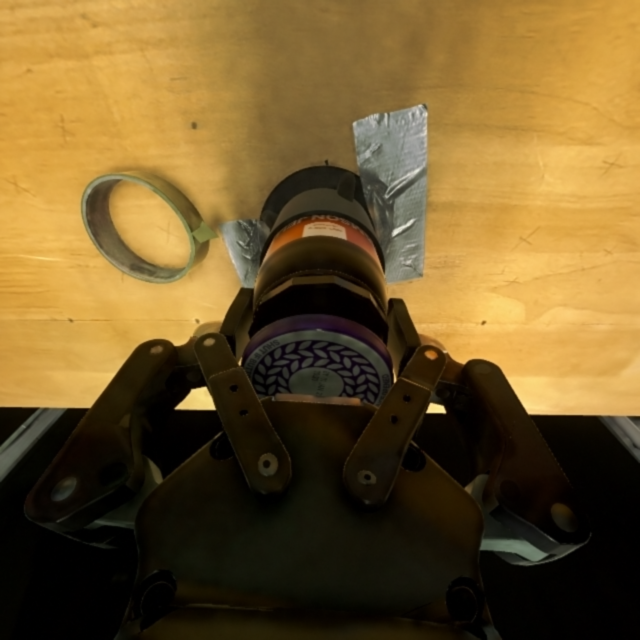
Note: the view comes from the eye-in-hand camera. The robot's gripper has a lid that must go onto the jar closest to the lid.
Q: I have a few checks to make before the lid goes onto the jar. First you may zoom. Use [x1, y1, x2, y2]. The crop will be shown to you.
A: [230, 260, 460, 490]
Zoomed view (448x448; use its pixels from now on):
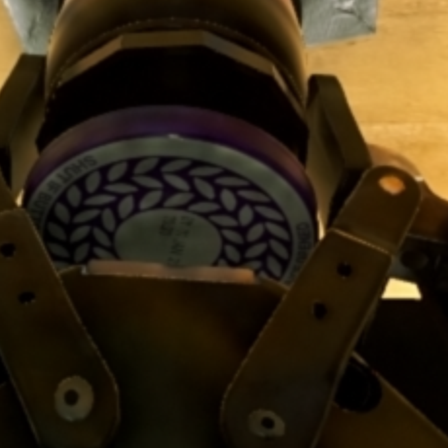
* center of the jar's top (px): (172, 164)
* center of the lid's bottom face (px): (168, 224)
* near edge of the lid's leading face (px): (174, 103)
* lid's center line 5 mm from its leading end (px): (168, 240)
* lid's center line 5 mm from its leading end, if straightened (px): (168, 241)
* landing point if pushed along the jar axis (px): (169, 209)
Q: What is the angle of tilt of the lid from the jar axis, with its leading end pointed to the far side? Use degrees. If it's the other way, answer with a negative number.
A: 0
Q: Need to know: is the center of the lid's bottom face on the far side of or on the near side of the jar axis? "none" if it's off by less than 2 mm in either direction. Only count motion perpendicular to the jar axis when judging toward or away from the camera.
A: far side
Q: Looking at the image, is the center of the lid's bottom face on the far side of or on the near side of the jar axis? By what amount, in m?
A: 0.014 m to the far side
